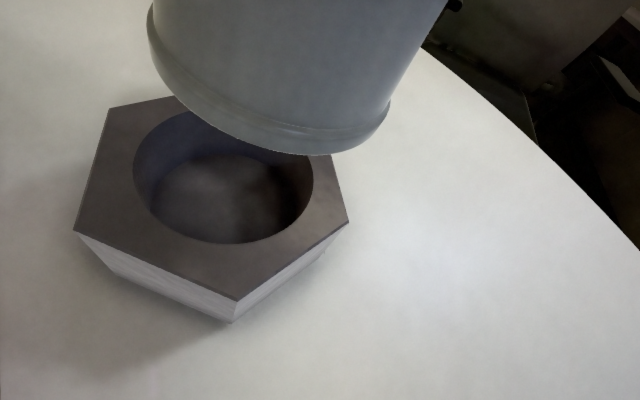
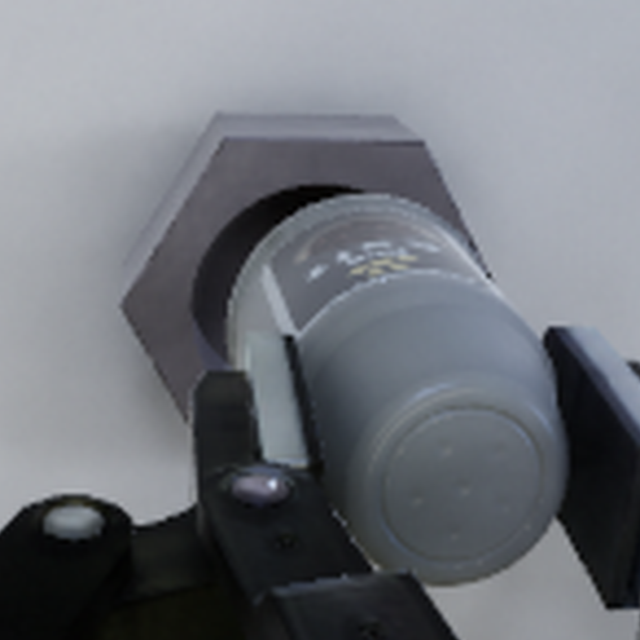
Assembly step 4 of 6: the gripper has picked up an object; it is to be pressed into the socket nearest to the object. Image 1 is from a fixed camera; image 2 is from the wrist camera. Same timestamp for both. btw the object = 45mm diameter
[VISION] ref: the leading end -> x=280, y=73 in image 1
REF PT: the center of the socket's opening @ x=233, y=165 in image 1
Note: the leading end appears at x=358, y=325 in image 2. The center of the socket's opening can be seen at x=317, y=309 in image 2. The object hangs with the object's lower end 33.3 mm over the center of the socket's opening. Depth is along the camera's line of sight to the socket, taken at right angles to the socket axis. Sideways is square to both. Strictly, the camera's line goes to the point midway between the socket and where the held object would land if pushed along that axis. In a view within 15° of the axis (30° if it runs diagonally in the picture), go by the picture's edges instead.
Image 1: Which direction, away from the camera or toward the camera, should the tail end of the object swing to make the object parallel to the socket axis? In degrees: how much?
0°
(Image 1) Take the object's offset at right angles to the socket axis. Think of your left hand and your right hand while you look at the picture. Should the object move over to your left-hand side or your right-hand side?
It should move over to the left-hand side.
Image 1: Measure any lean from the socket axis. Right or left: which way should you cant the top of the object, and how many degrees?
Left, 3 degrees
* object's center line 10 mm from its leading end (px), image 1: x=294, y=21
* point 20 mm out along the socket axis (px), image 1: x=237, y=112
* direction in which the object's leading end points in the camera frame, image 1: [-0.35, 0.52, 0.78]
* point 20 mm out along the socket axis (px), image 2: x=331, y=342
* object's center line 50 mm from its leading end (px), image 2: x=422, y=426
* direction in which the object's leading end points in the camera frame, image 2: [0.04, -0.12, 0.99]
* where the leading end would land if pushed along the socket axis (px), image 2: x=331, y=272
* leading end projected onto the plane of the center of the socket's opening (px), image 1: x=259, y=172
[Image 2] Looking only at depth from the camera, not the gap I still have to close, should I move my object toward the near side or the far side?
Toward the far side.
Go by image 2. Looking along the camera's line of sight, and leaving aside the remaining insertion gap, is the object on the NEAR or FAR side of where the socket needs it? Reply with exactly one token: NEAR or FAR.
NEAR
